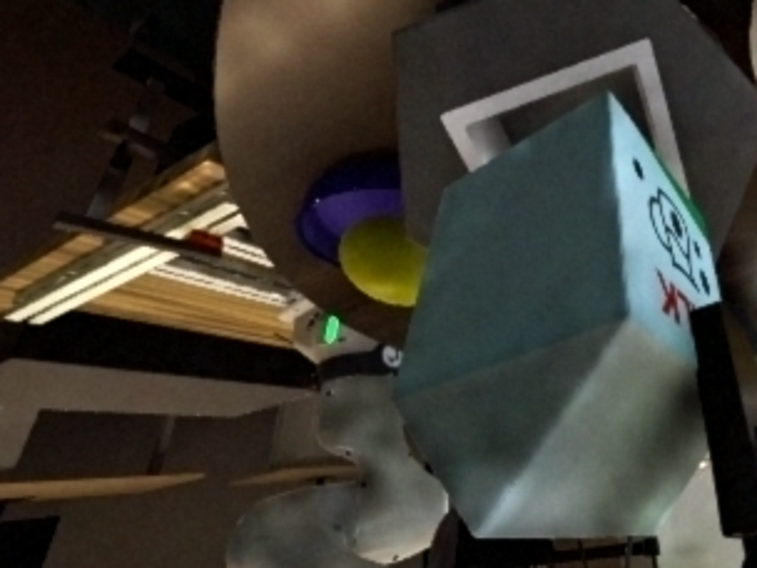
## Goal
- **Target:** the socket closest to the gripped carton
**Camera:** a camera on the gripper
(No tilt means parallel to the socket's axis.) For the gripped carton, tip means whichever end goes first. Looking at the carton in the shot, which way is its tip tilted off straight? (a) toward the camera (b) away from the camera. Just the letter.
a

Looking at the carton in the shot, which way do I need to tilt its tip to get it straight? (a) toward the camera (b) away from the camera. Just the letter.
b

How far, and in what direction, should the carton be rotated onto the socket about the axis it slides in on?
14.9 degrees clockwise
